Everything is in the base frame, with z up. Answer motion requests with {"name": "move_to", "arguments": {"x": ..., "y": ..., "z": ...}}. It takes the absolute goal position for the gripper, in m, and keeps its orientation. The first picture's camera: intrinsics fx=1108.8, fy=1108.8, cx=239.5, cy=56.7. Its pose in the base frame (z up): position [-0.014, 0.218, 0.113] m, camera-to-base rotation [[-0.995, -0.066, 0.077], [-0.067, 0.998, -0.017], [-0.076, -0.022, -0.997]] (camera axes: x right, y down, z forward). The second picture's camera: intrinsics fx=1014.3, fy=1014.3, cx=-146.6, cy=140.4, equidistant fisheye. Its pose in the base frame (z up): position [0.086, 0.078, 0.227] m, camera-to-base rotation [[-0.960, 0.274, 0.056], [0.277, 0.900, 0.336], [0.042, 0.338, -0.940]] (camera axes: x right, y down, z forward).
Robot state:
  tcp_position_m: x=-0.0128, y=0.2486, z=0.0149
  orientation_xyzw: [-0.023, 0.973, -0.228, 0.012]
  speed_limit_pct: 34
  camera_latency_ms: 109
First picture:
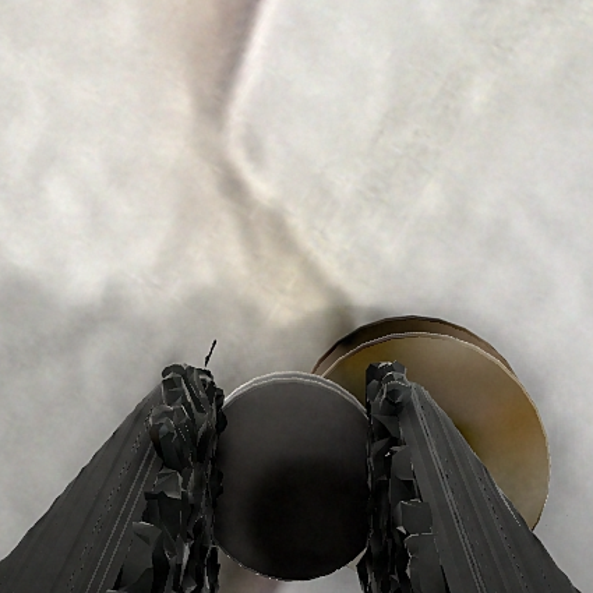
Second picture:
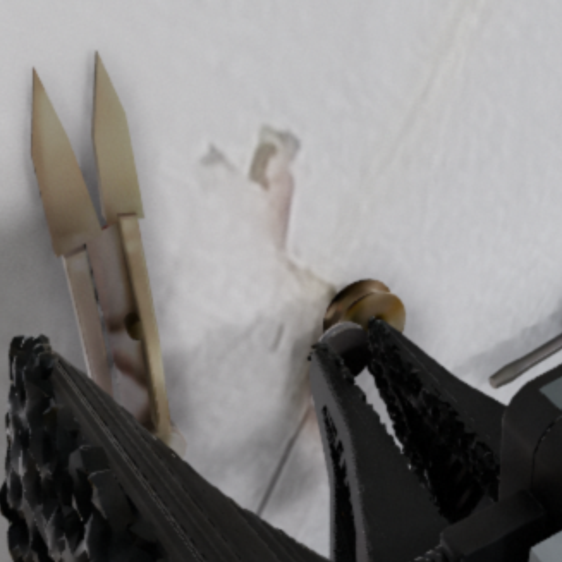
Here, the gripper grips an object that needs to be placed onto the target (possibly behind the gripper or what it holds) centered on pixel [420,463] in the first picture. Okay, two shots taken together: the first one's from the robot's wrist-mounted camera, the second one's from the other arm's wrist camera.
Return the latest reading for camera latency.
109 ms
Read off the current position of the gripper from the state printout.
x=-0.0128, y=0.2486, z=0.0149
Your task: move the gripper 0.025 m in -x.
{"name": "move_to", "arguments": {"x": -0.0378, "y": 0.2486, "z": 0.0149}}
